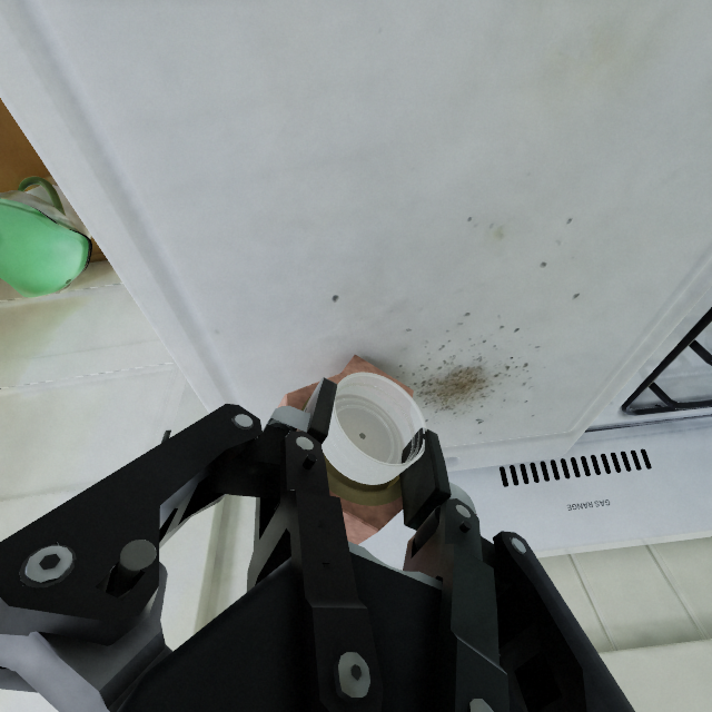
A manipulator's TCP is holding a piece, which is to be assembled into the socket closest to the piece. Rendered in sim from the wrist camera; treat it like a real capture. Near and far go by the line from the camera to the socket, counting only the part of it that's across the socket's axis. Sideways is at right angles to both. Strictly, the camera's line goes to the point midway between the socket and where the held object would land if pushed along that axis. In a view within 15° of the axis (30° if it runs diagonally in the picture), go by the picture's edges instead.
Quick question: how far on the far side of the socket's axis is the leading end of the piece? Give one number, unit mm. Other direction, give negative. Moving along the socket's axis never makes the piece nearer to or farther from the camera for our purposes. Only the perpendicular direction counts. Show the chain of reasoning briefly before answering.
Leading end at (361, 436), socket at (360, 438)
Gap along the axis ≈ 4.0 mm
Pushed straight in, it lands at (357, 441)
Its miss has a component of 4.0 px closer to the camera
Scale that way ≈ 1.72 px/mm
Offset = 4.0 / 1.72 = 2.3 mm
So: -2.3
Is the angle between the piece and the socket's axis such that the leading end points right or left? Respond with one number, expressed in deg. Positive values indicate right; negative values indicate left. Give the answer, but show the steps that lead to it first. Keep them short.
Leading end at (361, 436)
10 mm back along its center line: (372, 425)
If it were straight, that would be at (372, 425)
The difference has a component of 0.0 px right
At about 2.41 px/mm, that's 0.0 / 2.41 = 0.0 mm
Its tail end leans asin(0.0 / 10) = 0° that way
So: 0
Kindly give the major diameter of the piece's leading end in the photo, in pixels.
101
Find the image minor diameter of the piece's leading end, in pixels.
76
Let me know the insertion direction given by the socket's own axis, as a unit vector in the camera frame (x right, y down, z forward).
[-0.44, 0.63, 0.64]
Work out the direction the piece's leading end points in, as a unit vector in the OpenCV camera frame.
[-0.45, 0.63, 0.63]
